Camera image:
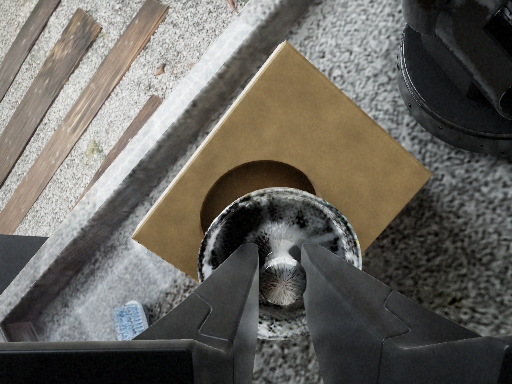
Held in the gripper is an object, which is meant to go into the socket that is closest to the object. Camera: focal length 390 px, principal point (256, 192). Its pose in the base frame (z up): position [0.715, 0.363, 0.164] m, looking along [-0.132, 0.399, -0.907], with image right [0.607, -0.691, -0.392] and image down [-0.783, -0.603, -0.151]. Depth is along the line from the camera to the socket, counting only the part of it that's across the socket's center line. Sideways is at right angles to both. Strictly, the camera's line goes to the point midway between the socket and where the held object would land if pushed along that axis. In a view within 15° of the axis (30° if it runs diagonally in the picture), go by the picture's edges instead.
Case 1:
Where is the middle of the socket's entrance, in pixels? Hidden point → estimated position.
(263, 223)
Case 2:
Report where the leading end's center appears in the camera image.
(277, 256)
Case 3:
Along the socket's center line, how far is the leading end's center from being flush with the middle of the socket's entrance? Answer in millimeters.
30.0 mm
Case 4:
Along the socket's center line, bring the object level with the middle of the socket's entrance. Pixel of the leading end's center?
(264, 223)
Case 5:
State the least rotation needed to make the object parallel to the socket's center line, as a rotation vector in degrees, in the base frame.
[4, 3, 2]
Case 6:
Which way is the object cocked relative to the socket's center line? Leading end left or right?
Right
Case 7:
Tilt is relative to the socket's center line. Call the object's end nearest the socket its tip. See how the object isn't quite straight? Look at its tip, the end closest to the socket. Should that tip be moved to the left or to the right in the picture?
Left
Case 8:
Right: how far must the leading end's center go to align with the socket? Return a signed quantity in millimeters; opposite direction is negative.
-0.2
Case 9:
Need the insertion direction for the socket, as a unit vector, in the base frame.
[0.00, 0.61, -0.79]
